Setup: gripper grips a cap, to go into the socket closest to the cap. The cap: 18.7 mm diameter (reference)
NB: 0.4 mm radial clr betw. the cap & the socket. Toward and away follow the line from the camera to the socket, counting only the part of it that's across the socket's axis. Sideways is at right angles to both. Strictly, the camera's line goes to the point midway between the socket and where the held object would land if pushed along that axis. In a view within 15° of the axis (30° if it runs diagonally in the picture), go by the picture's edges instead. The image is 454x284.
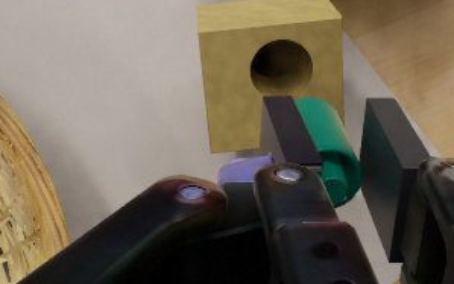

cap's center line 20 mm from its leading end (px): (319, 161)
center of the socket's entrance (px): (281, 70)
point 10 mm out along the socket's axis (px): (285, 80)
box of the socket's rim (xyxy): [250, 39, 312, 99]
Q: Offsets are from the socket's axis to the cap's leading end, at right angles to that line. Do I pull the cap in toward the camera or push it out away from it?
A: Pull it in toward the camera, 6 mm.
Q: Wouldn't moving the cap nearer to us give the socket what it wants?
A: Yes
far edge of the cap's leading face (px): (317, 159)
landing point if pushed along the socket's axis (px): (289, 86)
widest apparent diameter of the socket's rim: 63 px
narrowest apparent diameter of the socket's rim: 59 px
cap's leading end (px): (306, 130)
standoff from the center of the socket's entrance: 35 mm
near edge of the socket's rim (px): (270, 41)
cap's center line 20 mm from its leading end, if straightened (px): (318, 162)
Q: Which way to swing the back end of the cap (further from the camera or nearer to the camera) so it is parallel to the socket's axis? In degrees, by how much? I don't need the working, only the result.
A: 0°
